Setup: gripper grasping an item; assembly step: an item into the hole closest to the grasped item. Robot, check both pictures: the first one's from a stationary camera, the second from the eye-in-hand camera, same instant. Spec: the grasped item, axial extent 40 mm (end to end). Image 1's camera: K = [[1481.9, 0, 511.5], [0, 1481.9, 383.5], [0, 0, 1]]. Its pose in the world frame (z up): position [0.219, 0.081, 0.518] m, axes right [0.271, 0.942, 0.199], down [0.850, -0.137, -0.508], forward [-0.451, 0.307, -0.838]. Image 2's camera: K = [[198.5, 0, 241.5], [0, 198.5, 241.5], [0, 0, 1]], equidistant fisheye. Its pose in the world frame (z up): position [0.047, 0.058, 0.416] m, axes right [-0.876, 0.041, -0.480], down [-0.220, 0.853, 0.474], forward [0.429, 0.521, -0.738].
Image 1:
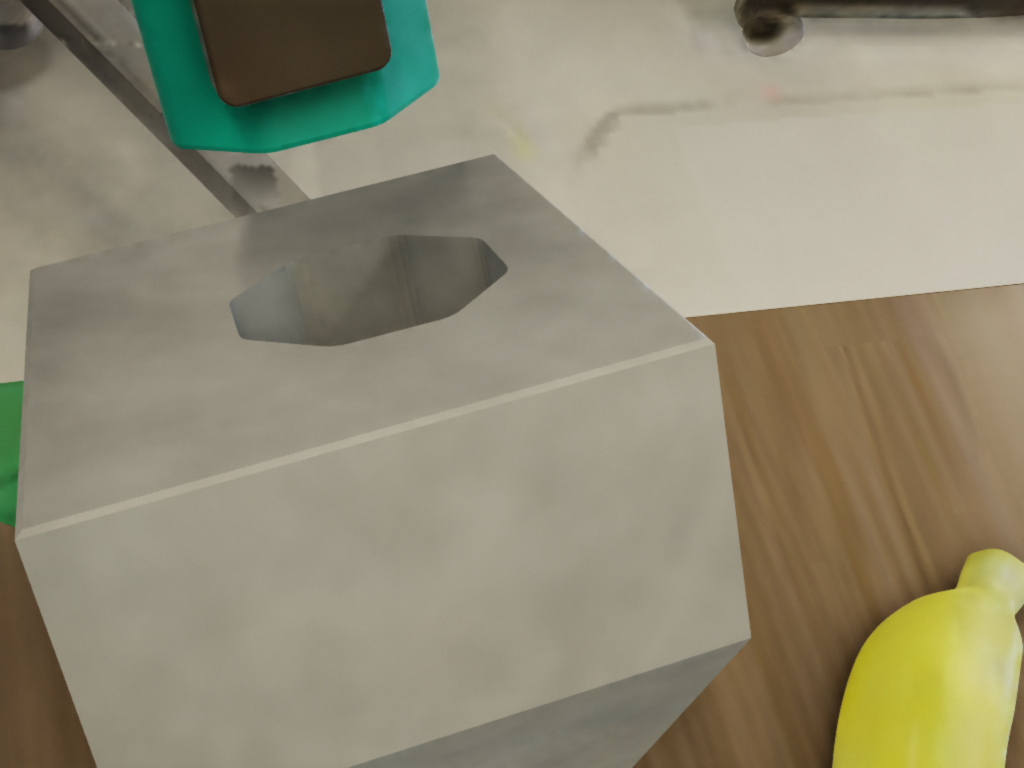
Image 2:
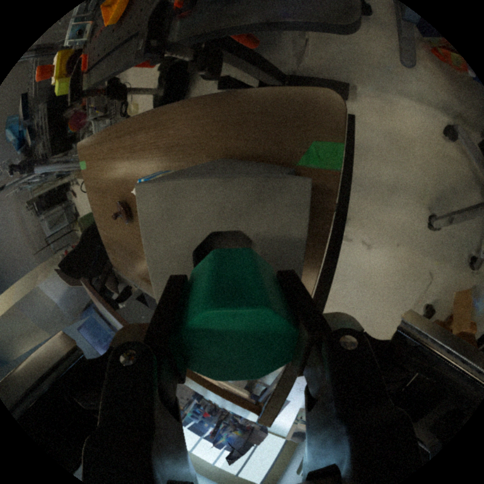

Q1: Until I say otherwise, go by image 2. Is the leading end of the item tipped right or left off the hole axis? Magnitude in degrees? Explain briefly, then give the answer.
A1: Leading end at (232, 284)
30 mm back along its center line: (236, 331)
If it were straight, that would be at (244, 331)
The difference has a component of 7.5 px left
At about 2.94 px/mm, that's 7.5 / 2.94 = 2.6 mm
Its rear end leans asin(2.6 / 30) = 5° that way, so its leading end points right
Answer: 5 deg right
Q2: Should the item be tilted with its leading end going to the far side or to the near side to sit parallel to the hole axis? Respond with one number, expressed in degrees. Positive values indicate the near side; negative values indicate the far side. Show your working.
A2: Leading end at (232, 284)
30 mm back along its center line: (236, 331)
If it were straight, that would be at (244, 331)
The difference has a component of 1.8 px to the near side
At about 1.92 px/mm, that's 1.8 / 1.92 = 0.9 mm
Its rear end leans asin(0.9 / 30) = 2° that way, so its leading end points to the far side
Answer: 2
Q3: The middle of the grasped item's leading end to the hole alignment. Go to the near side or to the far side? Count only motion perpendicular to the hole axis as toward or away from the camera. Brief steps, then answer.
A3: Image 2: leading end at (232, 284), hole at (226, 262)
Image 1: leading end at (301, 99), hole at (366, 285)
Let g be the gap along the axis, d the offset away from image 2's camera, and s the offset to the right in image 2
s ≈ 0.6 mm
In image 2 it looks 10.6 mm out along the axis: 0.46 g + 0.89 d = 10.6
In image 1 it looks 27.0 mm out along the axis: 0.94 g + 0.09 d + 0.33 s = 27.0
Solving: g = 28.8 mm, d = -3.0 mm
Answer: far side
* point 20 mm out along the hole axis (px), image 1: (336, 155)
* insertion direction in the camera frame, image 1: [0.17, 0.89, 0.42]
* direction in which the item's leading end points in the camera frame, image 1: [0.16, 0.85, 0.50]
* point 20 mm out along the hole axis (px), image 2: (230, 280)
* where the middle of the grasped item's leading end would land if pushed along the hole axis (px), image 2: (226, 257)
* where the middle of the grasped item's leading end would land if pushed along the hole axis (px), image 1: (345, 291)
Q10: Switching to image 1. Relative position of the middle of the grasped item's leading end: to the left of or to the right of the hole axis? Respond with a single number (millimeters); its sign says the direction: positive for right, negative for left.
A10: -3.1
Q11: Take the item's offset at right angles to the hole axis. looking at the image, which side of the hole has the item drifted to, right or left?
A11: left
